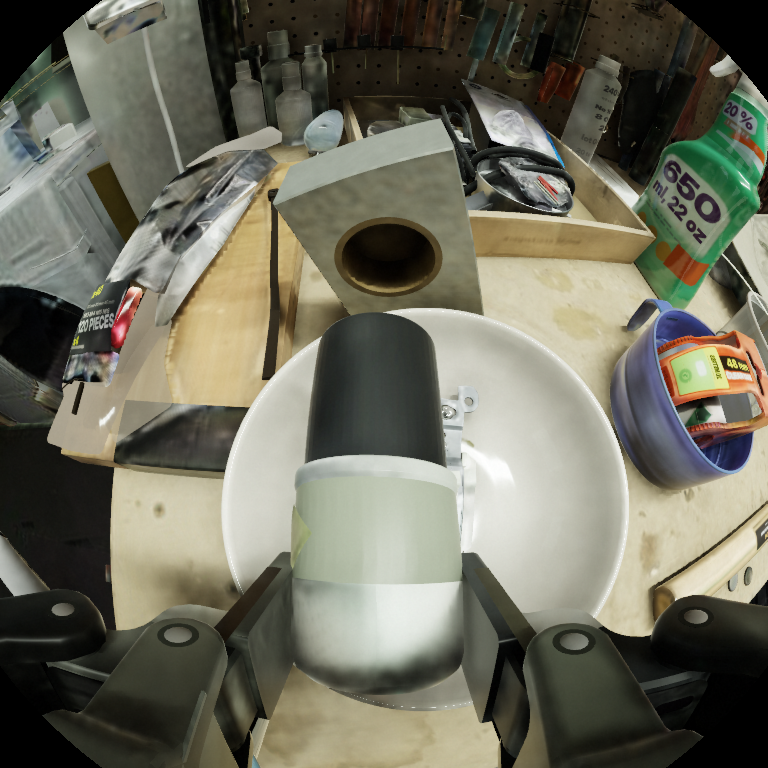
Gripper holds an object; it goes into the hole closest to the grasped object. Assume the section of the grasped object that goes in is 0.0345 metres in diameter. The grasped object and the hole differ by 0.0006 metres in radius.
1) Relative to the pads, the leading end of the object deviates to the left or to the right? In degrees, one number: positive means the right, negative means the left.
0

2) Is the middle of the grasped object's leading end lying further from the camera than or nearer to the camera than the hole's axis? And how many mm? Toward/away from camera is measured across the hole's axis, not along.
Nearer, 3.4 mm

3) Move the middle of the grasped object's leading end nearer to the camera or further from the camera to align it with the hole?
Further

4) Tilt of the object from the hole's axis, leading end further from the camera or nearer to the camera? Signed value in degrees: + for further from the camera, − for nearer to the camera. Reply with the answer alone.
5

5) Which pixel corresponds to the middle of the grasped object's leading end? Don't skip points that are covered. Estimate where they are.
x=376, y=349

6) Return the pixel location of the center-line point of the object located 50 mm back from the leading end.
x=374, y=527

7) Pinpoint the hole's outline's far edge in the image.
x=388, y=292

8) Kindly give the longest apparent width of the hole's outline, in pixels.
94 px

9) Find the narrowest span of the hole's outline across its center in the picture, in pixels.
69 px

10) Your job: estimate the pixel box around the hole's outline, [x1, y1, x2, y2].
[341, 223, 435, 292]

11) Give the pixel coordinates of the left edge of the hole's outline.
x=341, y=262

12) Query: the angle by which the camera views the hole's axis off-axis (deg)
42°

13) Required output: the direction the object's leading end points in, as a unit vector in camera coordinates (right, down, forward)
[0.00, -0.85, 0.53]

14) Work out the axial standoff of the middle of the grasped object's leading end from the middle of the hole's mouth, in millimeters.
41.7 mm

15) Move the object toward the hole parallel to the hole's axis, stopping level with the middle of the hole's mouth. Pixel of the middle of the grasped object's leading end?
x=377, y=254
